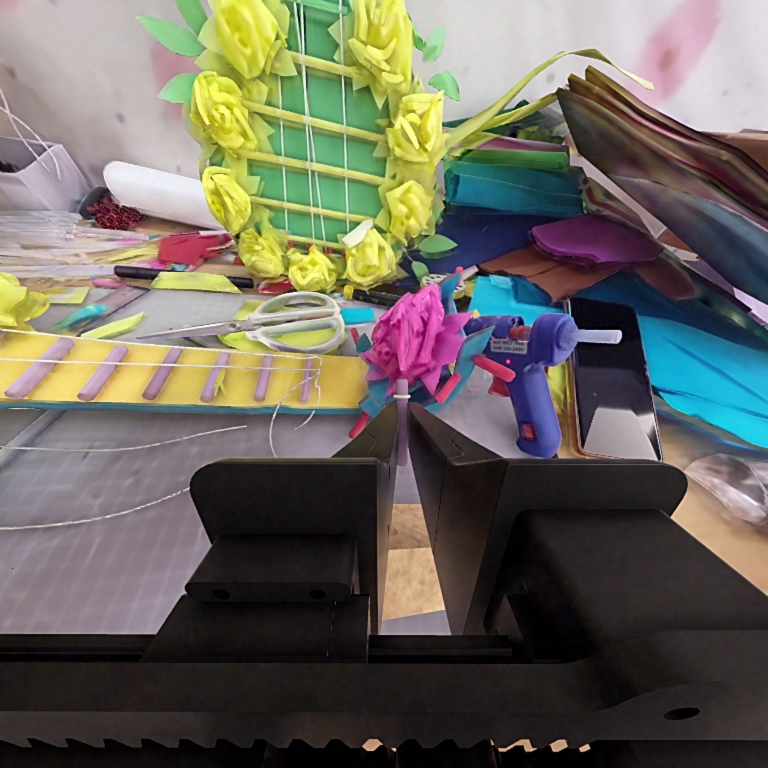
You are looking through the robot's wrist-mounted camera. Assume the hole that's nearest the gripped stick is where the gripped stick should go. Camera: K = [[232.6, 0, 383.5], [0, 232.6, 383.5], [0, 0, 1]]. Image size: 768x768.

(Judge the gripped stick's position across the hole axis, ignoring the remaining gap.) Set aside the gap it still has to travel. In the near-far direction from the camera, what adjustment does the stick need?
Move it nearer the camera.

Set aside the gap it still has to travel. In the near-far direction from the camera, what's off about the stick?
It's too far from the camera.

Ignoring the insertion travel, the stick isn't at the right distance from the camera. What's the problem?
It's too far from the camera.

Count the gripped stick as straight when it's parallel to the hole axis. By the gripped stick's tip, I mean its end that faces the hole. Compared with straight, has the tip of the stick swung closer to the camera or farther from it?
farther

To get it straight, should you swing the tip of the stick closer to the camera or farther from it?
closer

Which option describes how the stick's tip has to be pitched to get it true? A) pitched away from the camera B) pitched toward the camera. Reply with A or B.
B

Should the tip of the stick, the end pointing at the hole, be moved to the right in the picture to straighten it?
No
